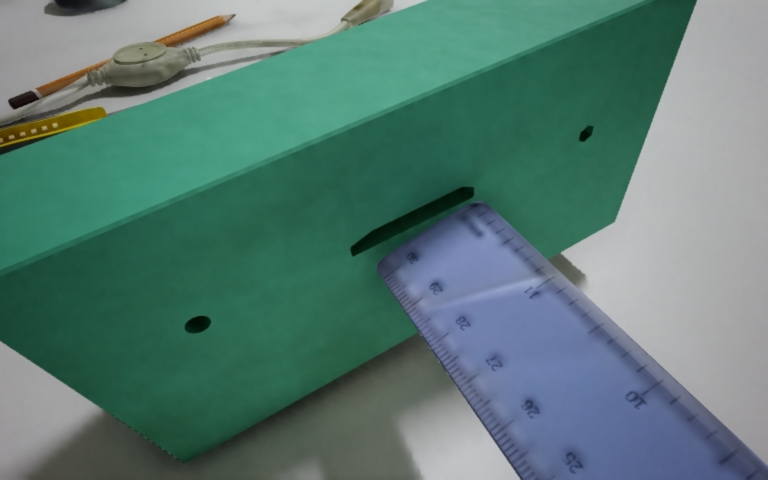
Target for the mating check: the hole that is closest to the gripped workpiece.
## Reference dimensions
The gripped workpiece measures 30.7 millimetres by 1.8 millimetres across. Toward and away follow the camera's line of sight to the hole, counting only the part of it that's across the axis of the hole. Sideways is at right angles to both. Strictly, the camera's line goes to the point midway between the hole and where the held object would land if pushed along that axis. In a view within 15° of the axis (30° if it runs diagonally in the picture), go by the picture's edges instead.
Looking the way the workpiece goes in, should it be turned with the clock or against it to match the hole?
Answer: With it
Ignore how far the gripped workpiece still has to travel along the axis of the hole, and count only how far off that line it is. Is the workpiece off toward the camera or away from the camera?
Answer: away from the camera
